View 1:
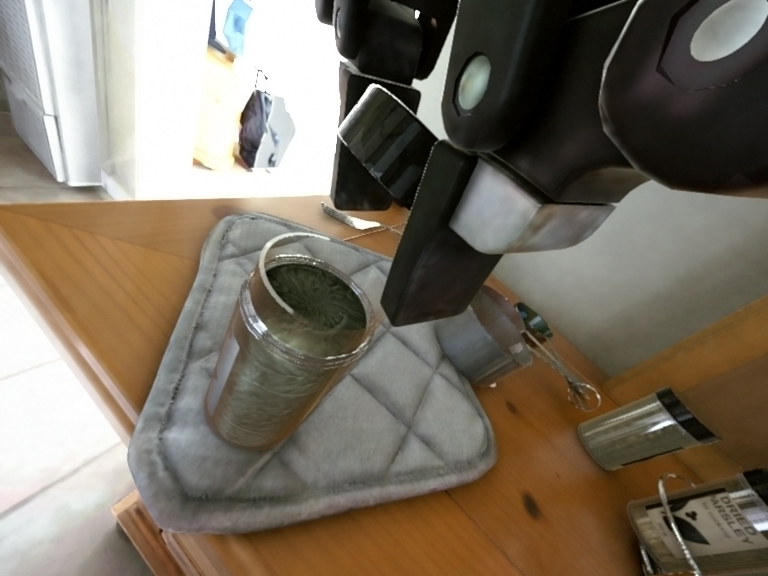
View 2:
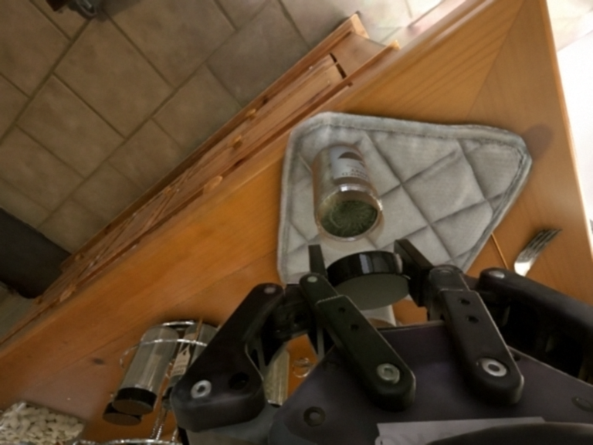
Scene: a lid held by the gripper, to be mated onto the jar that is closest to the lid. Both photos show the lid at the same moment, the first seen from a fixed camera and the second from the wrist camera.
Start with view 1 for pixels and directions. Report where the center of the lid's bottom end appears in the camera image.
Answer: [404, 197]
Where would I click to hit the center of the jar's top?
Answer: [331, 277]
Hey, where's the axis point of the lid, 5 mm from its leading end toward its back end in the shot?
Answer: [417, 182]
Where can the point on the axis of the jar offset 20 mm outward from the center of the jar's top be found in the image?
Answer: [363, 224]
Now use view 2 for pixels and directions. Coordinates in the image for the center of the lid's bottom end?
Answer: [363, 273]
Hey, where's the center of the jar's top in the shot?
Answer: [350, 227]
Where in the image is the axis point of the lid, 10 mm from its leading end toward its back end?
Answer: [367, 290]
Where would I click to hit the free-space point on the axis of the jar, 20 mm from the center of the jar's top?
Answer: [355, 249]
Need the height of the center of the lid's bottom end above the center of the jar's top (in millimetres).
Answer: 29 mm
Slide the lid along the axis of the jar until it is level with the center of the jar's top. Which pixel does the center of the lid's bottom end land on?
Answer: [356, 238]
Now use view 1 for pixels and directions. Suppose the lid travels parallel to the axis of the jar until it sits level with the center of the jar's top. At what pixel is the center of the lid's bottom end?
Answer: [355, 272]
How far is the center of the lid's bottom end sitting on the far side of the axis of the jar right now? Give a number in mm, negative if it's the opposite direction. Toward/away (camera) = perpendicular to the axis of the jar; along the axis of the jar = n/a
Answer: 9
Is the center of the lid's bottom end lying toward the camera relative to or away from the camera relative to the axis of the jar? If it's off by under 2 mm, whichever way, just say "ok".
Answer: away
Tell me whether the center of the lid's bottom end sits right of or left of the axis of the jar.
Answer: right
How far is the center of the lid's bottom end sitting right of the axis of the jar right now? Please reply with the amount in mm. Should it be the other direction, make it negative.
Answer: 5
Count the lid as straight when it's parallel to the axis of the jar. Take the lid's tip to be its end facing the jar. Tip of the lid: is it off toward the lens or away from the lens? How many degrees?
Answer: Toward the lens, 11.7°
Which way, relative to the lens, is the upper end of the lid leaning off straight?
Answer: Away from the lens
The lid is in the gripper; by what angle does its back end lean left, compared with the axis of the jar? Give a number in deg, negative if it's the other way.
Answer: -9.6
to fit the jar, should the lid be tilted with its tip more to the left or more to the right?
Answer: right
